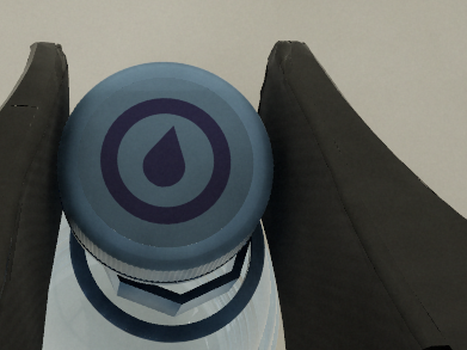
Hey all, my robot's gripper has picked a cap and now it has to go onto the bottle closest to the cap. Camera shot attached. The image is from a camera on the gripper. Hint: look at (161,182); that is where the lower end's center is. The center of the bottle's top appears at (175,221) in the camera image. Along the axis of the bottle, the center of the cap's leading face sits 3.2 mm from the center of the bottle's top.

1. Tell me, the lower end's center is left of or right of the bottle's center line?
left

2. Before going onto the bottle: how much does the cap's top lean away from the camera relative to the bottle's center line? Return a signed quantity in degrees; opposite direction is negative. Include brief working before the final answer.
If it were straight, the cap would be seen about 20° from end-on
It's seen about 14° from end-on
Its top leans 20 - 14 = 6° closer to the camera, so its lower end points farther from the camera
Final answer: -6

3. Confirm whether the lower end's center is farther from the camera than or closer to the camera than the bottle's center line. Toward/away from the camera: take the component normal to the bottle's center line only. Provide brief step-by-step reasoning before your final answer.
Lower end at (161,182), bottle at (175,221)
Gap along the axis ≈ 3.2 mm
Pushed straight on, it lands at (159,189)
Its miss has a component of 25.6 px farther from the camera
Scale that way ≈ 6.08 px/mm
Offset = 25.6 / 6.08 = 4.2 mm
Final answer: farther

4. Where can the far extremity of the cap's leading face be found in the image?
(189,91)

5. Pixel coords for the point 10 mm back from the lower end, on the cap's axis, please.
(164,165)

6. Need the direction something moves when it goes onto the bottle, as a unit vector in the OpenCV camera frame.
[-0.04, 0.43, 0.90]

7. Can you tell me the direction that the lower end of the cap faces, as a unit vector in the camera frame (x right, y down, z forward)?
[0.01, 0.33, 0.94]
